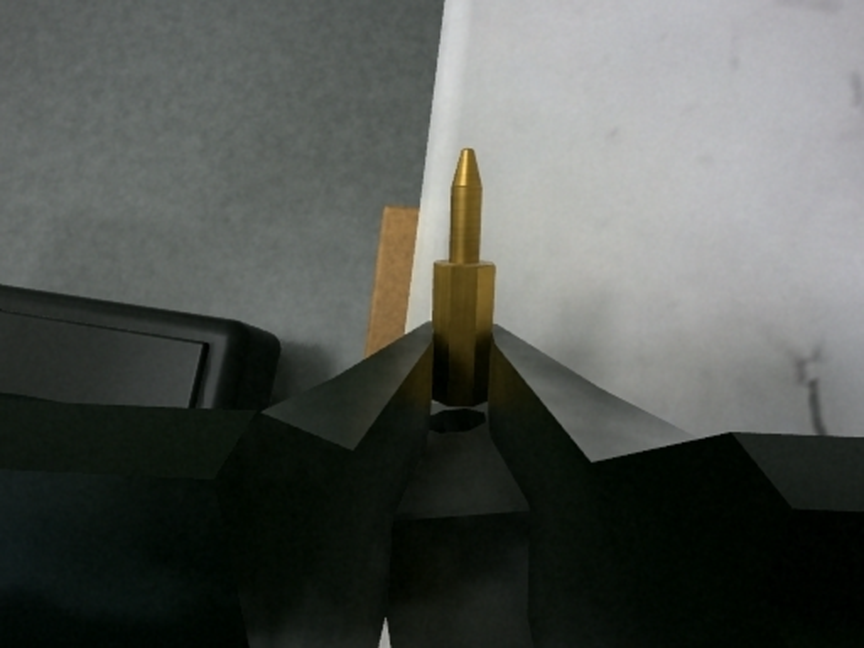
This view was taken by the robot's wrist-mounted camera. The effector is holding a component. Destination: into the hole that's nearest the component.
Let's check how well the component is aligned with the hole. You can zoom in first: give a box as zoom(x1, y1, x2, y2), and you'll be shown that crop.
zoom(310, 170, 650, 510)
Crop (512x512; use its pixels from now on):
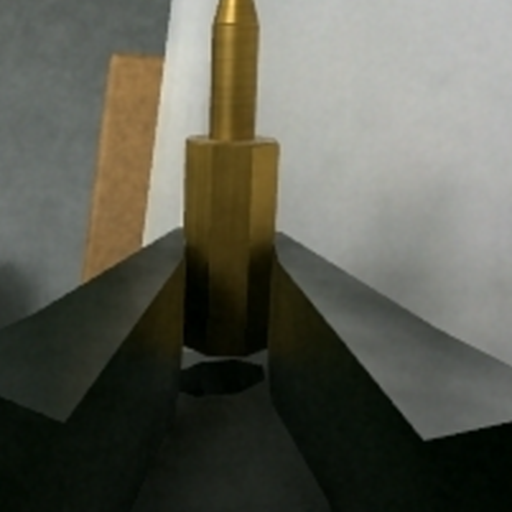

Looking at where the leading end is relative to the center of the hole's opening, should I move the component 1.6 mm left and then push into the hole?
Not yet. Swing the component's rear end 8° left and 3° away from the camera, pivoting on its leading end. Then make that move, and slide it straight in.
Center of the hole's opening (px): [217, 376]
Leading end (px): [225, 341]
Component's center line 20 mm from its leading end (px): [230, 199]
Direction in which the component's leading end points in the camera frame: [-0.02, 0.97, 0.23]
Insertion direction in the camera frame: [0.11, 0.98, 0.17]
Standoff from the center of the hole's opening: 5.2 mm
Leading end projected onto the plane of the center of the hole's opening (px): [229, 376]
